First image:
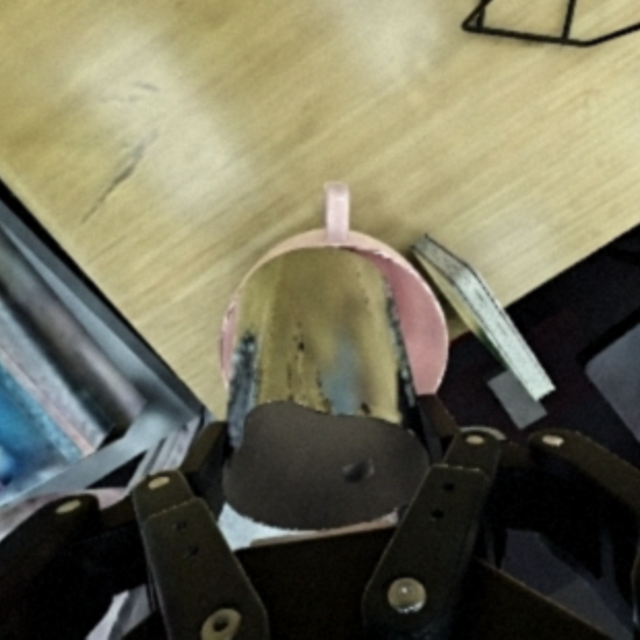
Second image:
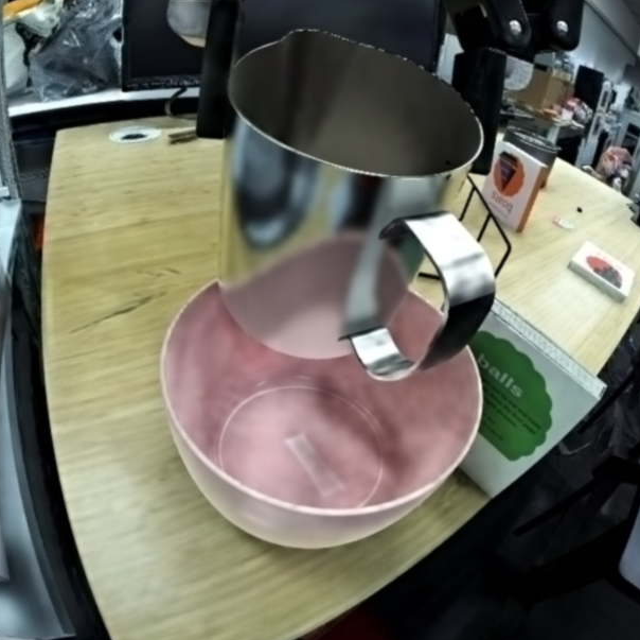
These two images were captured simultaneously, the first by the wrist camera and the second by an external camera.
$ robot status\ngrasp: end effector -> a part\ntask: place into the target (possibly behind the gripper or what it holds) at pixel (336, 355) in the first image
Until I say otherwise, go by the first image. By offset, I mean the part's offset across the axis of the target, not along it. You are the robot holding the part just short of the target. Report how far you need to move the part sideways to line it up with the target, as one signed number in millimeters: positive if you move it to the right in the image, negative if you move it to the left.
+7.9 mm
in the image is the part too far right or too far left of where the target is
too far left
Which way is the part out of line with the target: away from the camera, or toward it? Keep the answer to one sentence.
It is out of line toward the camera.
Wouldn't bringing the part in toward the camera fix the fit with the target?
No
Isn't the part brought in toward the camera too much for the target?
Yes
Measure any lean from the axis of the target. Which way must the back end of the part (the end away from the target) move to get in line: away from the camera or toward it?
Toward it
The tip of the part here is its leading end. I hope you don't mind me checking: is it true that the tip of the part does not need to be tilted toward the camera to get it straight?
Yes
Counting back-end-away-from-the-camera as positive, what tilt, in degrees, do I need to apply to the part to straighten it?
-19 degrees
